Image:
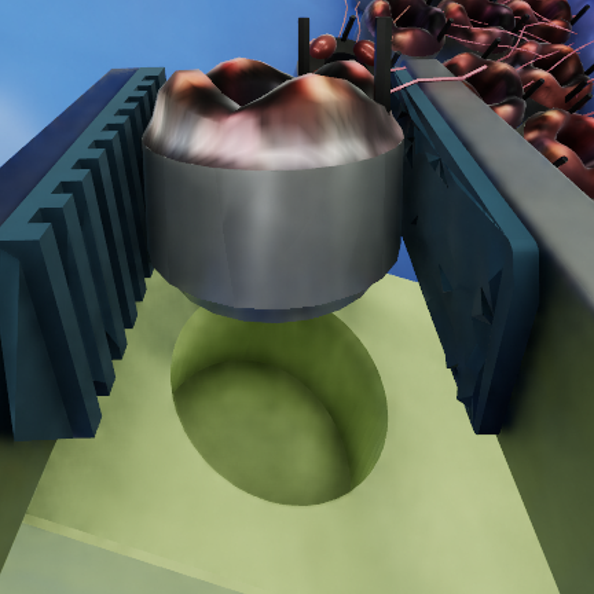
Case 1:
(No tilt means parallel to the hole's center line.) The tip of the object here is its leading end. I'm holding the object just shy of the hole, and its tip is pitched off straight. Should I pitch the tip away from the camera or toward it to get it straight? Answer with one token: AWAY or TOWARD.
AWAY
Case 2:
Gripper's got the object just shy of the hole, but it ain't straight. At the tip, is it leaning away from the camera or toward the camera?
Toward
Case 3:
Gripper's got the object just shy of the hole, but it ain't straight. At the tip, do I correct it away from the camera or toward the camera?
Away
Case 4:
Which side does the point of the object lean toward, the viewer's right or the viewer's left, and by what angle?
The viewer's right, 17°
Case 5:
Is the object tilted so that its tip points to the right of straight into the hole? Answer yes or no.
yes
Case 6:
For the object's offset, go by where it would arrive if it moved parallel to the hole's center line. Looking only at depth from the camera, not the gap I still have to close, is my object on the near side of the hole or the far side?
It's on the near side.
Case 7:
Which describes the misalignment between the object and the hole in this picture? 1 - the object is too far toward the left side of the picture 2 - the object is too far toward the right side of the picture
1
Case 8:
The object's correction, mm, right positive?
6.7 mm
